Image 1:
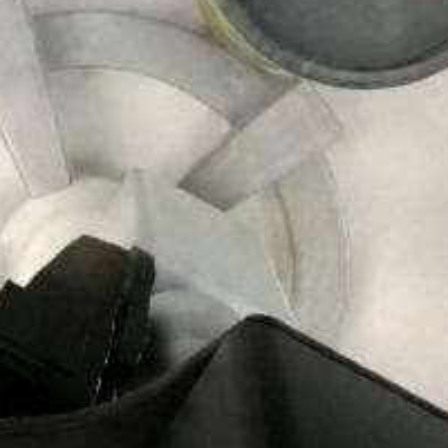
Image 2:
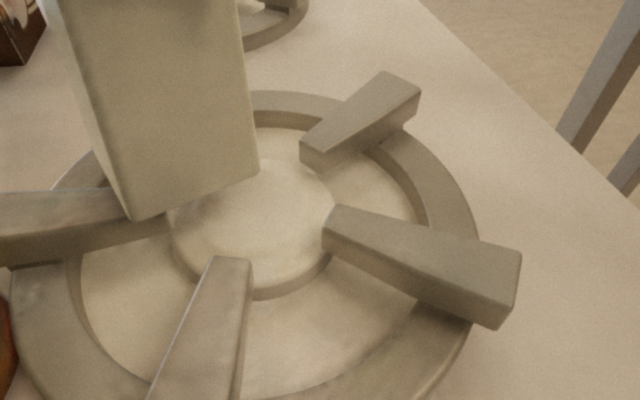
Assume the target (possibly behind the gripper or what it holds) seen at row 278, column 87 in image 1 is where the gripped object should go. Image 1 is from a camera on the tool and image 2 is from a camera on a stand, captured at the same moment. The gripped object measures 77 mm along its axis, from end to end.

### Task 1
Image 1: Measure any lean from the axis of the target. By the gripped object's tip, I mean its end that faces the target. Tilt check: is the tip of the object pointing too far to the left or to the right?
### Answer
left
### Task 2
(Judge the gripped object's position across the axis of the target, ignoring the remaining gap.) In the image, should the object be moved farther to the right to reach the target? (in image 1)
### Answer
No
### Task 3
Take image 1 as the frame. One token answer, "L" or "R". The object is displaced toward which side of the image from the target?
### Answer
R
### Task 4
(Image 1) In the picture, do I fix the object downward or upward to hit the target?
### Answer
Fix it downward in the picture.
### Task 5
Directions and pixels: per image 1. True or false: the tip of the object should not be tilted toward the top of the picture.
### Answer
True
